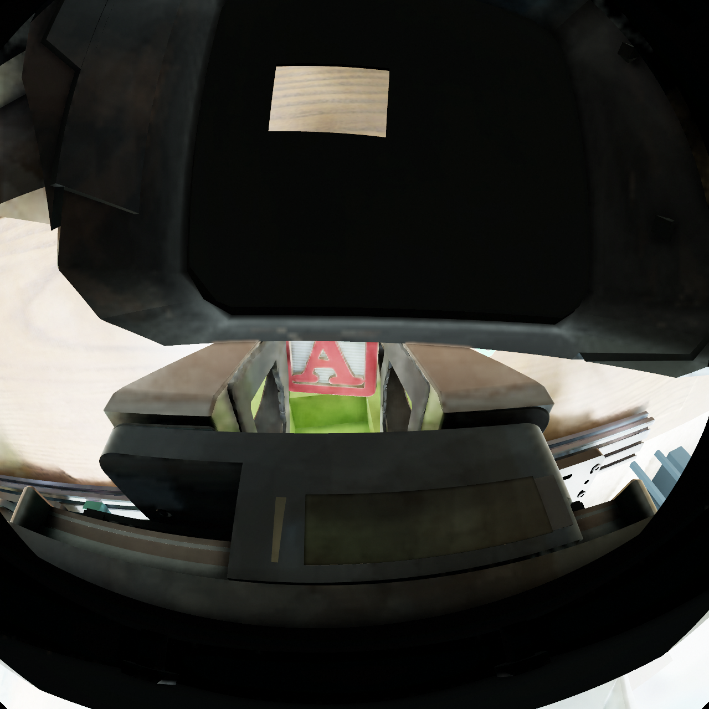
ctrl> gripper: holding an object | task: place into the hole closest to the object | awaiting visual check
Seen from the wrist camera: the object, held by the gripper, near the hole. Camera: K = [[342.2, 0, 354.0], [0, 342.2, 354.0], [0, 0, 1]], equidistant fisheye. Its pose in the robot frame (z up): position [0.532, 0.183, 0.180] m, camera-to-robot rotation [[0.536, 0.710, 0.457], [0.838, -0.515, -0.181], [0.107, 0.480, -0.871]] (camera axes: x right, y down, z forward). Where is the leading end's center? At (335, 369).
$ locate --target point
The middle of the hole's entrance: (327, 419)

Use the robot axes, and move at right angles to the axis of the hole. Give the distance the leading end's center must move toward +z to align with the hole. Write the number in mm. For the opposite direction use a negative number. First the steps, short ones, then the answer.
Move to the right ≈ -5.3 mm, along [0.47, 0.88, -0.03]
Move further from the camera ≈ 2.3 mm, along [-0.02, -0.03, -1.00]
z: -5.3 × -0.03 + 2.3 × -1.0 = -2.1 mm
Answer: -2.1
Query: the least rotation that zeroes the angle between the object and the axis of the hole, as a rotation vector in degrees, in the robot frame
[0, 0, 5]
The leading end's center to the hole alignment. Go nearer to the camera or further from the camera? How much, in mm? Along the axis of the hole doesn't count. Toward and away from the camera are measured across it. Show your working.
Leading end at (335, 369), hole at (327, 419)
Gap along the axis ≈ 23.9 mm
Pushed straight in, it lands at (341, 421)
Its miss has a component of 3.7 px nearer to the camera
Scale that way ≈ 1.62 px/mm
Offset = 3.7 / 1.62 = 2.3 mm
Answer: Further, 2.3 mm
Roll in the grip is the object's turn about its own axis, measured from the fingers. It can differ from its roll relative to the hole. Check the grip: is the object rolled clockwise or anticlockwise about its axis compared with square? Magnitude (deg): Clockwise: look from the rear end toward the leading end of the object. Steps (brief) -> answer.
Across its leading end, its midline runs from (295, 367) to (376, 372)
Square in the fingers, that would run from (294, 370) to (375, 369)
So it's rolled about 8° clockwise
Answer: Clockwise, 8°
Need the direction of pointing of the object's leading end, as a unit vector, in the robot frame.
[0.83, -0.55, -0.01]
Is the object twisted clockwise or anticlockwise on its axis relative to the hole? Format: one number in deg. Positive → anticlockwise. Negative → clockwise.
-10
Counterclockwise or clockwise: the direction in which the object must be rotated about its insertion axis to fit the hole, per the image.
counterclockwise
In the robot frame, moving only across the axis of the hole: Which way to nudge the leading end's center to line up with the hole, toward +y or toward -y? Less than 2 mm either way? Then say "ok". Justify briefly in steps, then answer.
Move to the right ≈ -5.3 mm, along [0.47, 0.88, -0.03]
Move further from the camera ≈ 2.3 mm, along [-0.02, -0.03, -1.00]
y: -5.3 × 0.88 + 2.3 × -0.03 = -4.7 mm
Answer: -y
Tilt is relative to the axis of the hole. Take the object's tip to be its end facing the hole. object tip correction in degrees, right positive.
5
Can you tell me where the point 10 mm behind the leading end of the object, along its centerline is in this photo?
(334, 344)
